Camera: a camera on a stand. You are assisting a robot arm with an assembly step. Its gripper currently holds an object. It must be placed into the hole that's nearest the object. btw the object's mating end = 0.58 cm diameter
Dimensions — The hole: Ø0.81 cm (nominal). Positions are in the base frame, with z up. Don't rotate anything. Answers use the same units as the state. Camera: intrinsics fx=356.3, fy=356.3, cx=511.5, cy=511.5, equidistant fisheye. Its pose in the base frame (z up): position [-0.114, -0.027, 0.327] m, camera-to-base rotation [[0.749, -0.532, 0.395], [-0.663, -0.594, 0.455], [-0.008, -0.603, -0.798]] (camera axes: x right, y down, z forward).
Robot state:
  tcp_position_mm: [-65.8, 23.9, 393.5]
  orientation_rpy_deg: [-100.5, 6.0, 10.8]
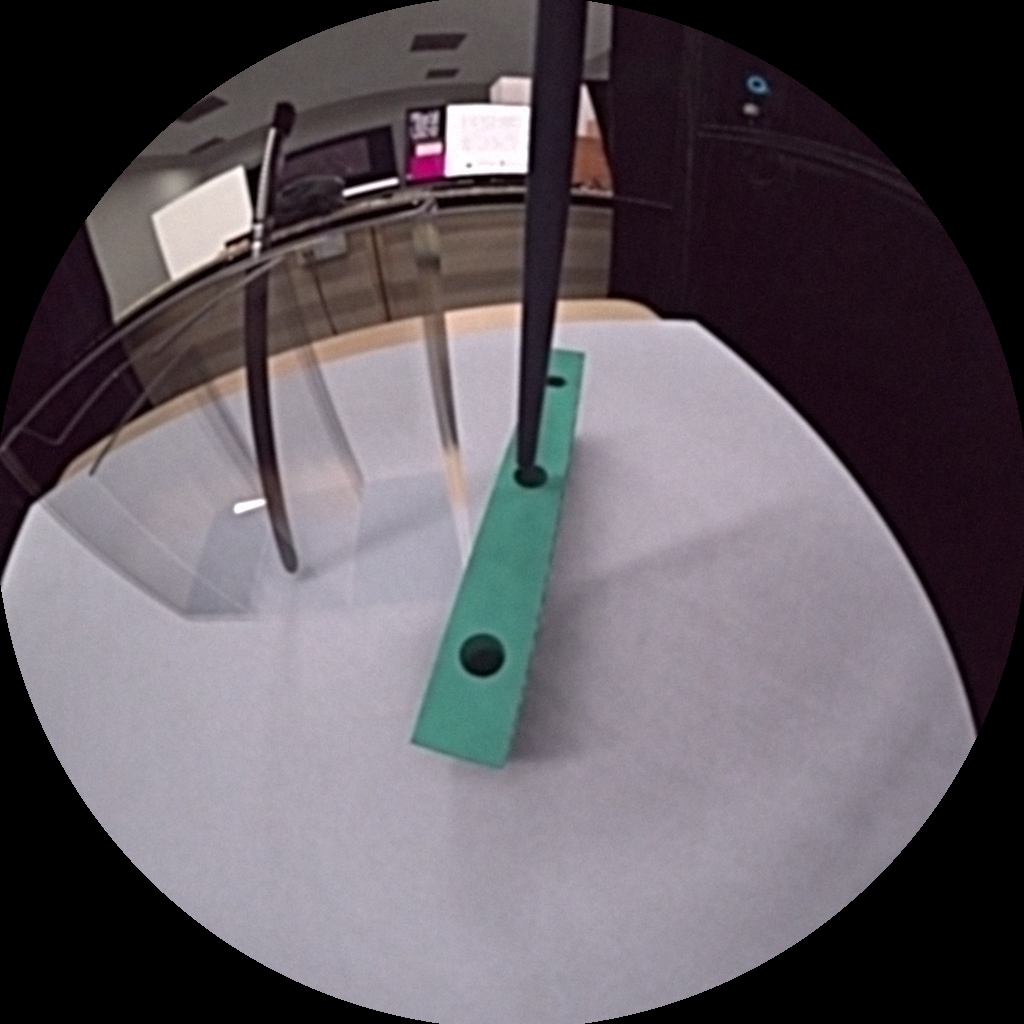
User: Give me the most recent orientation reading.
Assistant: [-100.5, 6.0, 10.8]
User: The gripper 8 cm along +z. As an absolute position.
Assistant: [-65.8, 23.9, 473.5]
